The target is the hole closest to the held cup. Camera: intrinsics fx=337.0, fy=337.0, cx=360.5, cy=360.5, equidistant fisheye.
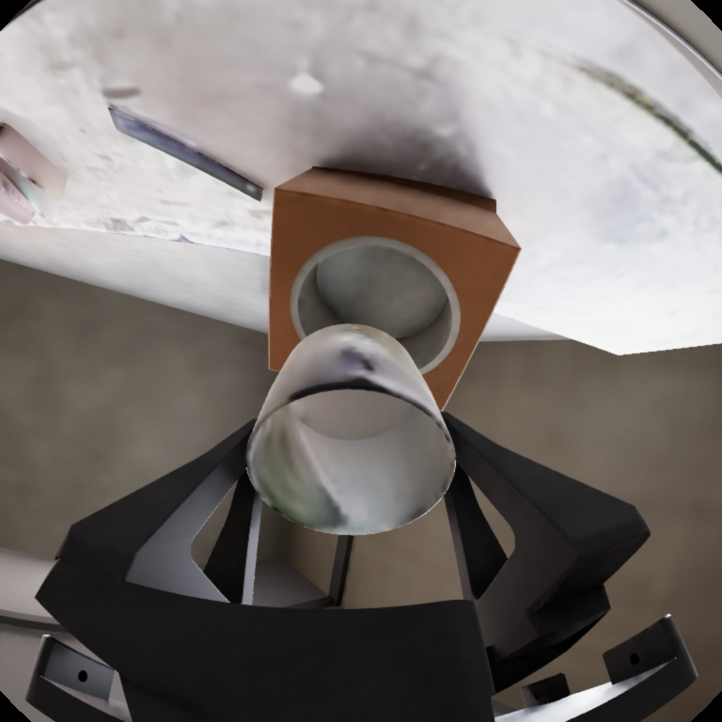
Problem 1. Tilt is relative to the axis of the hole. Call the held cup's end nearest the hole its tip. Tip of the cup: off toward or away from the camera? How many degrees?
Away, 16°
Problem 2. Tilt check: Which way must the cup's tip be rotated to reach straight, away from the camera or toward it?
The tip must be rotated 16° toward the camera.
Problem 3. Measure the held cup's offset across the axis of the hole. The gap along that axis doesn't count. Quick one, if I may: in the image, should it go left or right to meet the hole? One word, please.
right
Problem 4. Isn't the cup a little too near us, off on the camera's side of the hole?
No
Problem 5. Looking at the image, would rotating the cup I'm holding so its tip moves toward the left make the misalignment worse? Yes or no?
Yes
